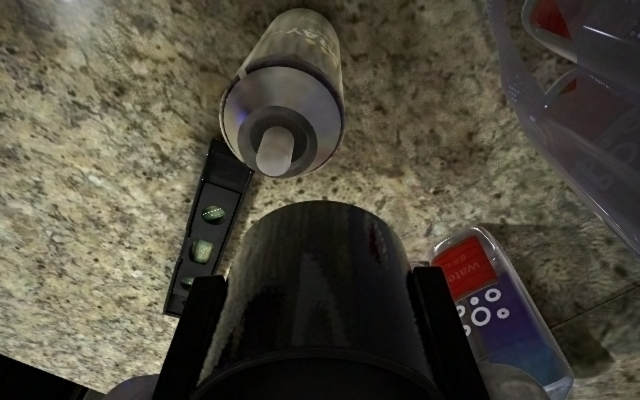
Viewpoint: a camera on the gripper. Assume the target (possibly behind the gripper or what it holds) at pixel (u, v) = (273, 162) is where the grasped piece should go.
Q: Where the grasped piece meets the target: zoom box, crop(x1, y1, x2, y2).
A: crop(160, 10, 550, 400)
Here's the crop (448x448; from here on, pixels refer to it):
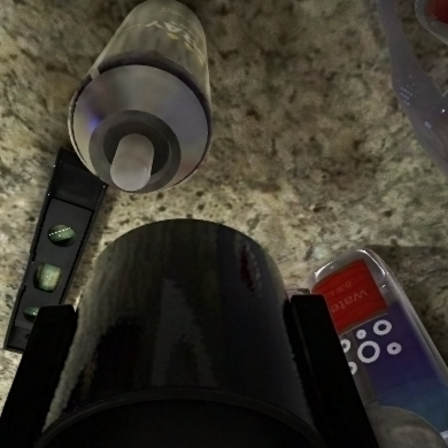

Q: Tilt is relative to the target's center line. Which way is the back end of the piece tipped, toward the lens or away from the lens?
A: Toward the lens

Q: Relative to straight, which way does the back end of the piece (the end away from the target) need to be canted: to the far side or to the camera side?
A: Far side

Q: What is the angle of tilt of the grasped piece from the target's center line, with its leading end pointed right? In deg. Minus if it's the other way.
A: +0.8

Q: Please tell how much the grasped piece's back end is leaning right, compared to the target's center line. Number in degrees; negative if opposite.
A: -0.8

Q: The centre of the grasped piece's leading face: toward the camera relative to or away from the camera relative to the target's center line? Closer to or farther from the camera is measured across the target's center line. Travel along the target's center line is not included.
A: away

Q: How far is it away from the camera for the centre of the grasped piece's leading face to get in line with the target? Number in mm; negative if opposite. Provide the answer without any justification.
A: -17

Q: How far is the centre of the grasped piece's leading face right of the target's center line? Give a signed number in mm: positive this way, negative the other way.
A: +19

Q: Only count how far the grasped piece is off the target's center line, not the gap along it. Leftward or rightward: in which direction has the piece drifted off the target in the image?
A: Rightward

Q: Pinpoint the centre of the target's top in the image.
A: (129, 175)

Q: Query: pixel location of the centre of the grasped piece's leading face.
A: (184, 305)

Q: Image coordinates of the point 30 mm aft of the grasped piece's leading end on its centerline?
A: (182, 406)

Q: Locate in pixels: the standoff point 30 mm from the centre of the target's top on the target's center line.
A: (115, 236)

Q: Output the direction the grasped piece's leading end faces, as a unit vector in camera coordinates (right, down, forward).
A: [0.01, -0.48, 0.87]

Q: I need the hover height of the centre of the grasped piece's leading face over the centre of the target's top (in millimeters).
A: 34 mm

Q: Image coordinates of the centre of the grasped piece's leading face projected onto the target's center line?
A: (113, 246)

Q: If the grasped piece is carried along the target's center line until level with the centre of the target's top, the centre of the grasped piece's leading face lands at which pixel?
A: (185, 228)
